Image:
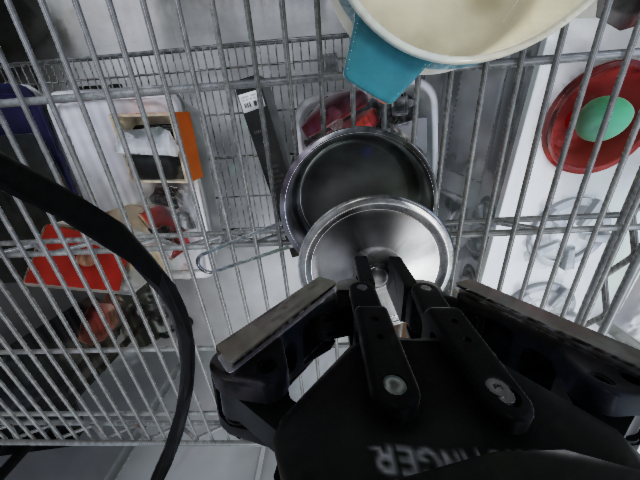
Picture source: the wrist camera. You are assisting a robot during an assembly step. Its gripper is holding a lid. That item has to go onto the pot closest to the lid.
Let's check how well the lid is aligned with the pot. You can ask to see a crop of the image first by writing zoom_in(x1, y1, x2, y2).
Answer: zoom_in(250, 50, 610, 410)
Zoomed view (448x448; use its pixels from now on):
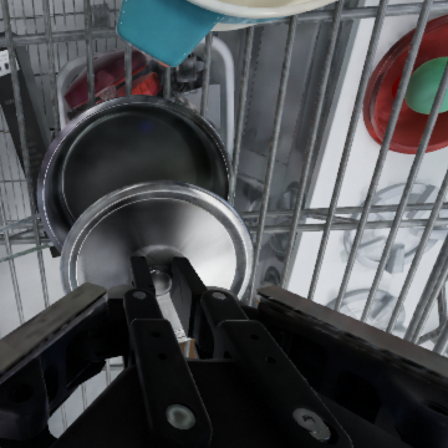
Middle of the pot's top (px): (134, 200)
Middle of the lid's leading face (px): (154, 272)
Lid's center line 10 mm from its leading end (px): (157, 283)
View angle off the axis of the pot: 19°
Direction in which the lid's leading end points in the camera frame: [0.05, -0.43, 0.90]
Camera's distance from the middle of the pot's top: 17.0 cm
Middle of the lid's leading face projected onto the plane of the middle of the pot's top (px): (151, 262)
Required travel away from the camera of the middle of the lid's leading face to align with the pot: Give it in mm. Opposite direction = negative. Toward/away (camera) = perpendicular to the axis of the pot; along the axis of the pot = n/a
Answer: -37.1
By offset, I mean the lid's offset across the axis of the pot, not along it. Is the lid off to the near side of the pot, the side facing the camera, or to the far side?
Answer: far
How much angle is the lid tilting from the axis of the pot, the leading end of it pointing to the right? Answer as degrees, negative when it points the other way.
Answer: +1
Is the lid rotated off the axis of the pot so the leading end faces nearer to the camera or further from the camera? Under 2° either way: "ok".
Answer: ok
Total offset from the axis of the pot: 37.1 mm
